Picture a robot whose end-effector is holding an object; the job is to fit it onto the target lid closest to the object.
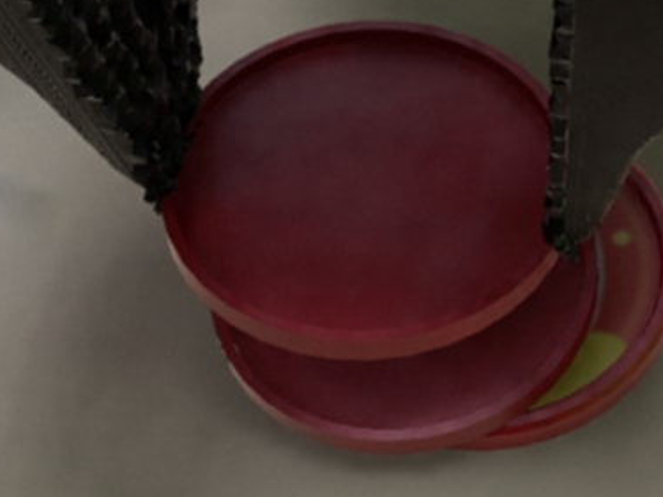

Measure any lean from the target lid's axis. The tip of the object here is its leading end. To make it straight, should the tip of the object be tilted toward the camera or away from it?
The tip should be tilted 3° away from the camera.

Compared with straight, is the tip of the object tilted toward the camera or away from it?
The tip is tilted 3° toward the camera.

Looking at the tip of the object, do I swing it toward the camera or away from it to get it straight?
Away

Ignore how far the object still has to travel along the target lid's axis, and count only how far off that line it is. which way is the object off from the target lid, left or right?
left

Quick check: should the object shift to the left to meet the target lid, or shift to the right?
It should shift to the right.

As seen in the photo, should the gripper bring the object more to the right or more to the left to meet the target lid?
It should bring it more to the right.

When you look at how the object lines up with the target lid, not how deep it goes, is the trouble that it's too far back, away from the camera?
Yes

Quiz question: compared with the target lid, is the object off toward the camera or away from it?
Away from it

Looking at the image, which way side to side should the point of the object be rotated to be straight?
Right
